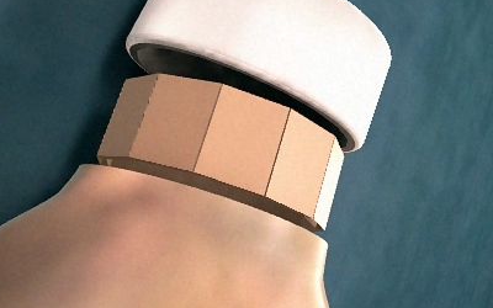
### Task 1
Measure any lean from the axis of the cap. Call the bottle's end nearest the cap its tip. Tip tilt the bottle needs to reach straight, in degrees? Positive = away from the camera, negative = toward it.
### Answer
-6.6°

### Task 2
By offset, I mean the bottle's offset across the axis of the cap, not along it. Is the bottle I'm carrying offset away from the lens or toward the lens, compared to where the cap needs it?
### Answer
It's offset toward the lens.

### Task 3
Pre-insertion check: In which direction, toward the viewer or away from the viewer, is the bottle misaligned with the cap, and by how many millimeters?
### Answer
Toward the viewer, 3.9 mm

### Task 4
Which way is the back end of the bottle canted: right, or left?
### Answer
It's canted right.

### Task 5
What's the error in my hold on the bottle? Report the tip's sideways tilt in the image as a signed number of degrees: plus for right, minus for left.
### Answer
-5.6°
